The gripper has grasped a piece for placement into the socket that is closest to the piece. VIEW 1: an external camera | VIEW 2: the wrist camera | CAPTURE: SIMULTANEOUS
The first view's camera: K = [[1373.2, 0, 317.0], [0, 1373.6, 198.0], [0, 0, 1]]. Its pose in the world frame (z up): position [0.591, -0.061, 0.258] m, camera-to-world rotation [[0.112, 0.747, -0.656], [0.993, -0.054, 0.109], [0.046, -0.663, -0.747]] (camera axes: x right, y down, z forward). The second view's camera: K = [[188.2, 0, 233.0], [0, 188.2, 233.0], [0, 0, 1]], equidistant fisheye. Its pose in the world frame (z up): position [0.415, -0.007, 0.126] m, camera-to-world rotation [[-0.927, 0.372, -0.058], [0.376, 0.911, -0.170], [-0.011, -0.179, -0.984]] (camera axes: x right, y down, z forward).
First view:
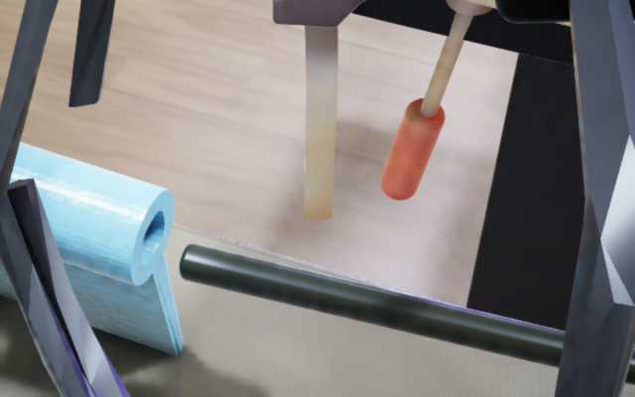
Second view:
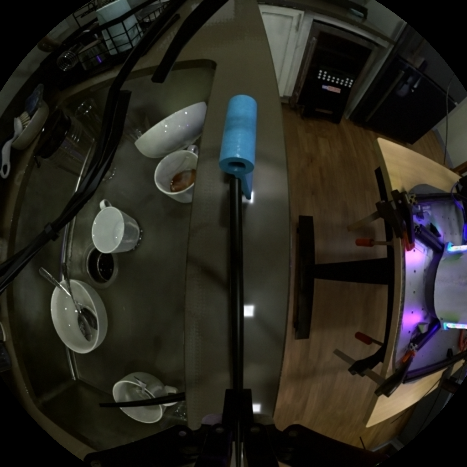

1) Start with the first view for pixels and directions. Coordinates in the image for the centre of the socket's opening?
[153, 238]

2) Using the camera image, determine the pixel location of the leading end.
[182, 260]

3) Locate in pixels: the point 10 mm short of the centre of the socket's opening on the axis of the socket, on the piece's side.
[193, 251]

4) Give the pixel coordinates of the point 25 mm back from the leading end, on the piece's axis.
[288, 285]

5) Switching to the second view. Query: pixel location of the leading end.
[235, 179]

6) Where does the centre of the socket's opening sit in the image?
[236, 166]

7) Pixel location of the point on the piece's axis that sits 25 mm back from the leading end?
[236, 216]

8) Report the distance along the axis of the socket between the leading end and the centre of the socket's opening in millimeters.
7.1 mm

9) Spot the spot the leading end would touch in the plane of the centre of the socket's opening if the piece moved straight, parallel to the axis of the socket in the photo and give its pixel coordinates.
[236, 170]

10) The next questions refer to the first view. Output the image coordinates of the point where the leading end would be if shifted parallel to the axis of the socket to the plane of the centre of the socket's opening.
[153, 250]

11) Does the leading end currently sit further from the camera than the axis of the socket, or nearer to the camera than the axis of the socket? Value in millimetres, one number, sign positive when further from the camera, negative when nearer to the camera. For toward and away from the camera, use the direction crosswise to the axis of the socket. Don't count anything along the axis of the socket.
3.6

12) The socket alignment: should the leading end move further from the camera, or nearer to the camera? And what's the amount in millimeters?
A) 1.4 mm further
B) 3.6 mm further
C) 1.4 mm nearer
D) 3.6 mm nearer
D

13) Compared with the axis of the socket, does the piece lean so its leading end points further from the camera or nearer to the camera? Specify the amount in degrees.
3 degrees nearer

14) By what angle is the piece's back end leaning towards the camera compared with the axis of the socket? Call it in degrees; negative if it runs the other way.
-3

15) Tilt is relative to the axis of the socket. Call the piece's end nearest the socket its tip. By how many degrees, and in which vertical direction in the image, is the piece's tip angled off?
5° down

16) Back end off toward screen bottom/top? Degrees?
Toward screen top, 5°

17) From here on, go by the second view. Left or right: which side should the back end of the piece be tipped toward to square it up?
Left

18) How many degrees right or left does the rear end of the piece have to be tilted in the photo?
6° left.
